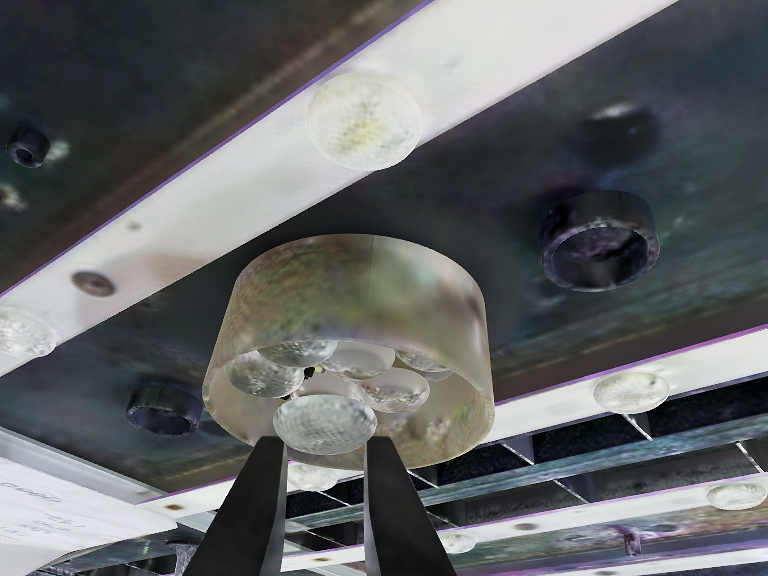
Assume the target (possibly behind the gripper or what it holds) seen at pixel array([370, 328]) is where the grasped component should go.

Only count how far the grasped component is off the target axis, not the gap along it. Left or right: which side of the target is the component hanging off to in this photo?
left
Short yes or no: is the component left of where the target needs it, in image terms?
Yes
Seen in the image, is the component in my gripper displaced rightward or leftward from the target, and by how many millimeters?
Leftward, 5.6 mm
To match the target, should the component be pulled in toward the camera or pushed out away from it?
Pushed out
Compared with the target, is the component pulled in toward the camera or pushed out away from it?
Pulled in
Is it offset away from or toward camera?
Toward
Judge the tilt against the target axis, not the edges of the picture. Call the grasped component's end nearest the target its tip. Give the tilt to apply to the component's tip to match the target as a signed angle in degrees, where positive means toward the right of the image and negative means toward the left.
+5°
